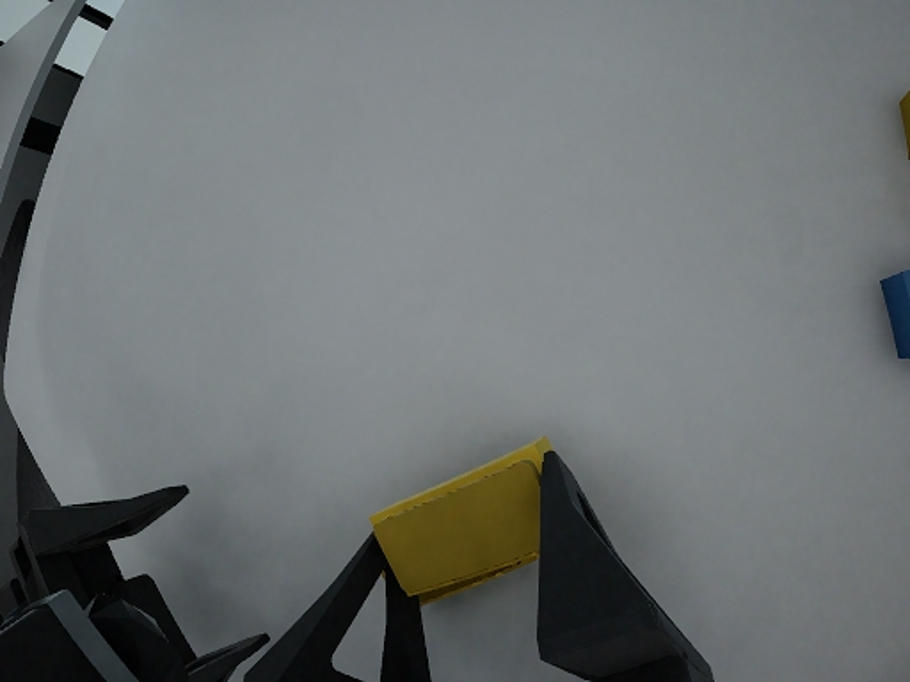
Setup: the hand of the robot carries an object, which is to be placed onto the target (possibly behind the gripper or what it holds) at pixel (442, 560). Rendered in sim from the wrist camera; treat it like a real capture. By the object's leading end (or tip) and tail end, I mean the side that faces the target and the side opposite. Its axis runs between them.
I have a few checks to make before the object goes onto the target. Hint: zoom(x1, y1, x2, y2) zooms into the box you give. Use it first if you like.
zoom(330, 282, 730, 682)
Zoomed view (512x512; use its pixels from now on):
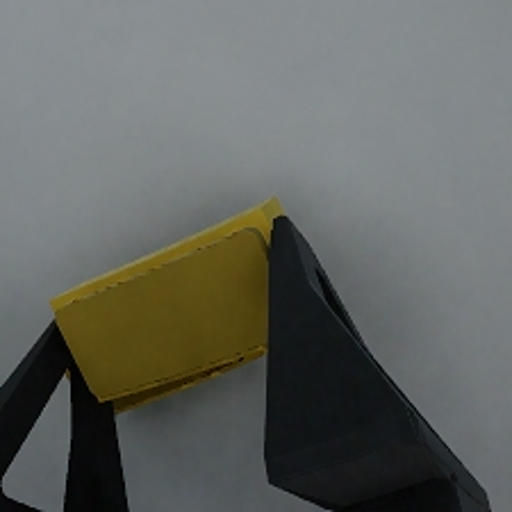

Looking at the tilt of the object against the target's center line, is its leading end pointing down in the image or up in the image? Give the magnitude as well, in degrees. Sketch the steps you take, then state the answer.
Leading end at (197, 295)
20 mm back along its center line: (172, 318)
If it were straight, that would be at (171, 317)
The difference has a component of 0.6 px down in the image
At about 3.78 px/mm, that's 0.6 / 3.78 = 0.2 mm
Its tail end leans asin(0.2 / 20) = 1° that way, so its leading end points up in the image
Final answer: Up, 1°

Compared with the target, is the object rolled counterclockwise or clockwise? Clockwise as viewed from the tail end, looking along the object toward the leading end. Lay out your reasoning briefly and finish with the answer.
Across its leading end, its midline runs from (172, 244) to (221, 344)
Matched to the target, that would run from (169, 245) to (225, 343)
So it's rolled about 4° clockwise
Final answer: Clockwise

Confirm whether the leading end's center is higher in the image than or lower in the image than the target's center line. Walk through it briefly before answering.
Leading end at (197, 295), target at (143, 356)
Gap along the axis ≈ 2.4 mm
Pushed straight on, it lands at (199, 292)
Its miss has a component of 70.6 px up in the image
Scale that way ≈ 3.2 px/mm
Offset = 70.6 / 3.2 = 22.1 mm
Final answer: Higher

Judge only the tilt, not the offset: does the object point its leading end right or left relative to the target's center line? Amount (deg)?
0°

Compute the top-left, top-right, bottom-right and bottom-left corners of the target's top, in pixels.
(49, 349), (203, 276), (251, 358), (90, 420)

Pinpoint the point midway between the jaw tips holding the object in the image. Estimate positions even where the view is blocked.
(177, 279)

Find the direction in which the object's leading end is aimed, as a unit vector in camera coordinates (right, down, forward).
[0.36, 0.05, 0.93]

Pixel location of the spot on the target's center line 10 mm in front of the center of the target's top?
(129, 368)
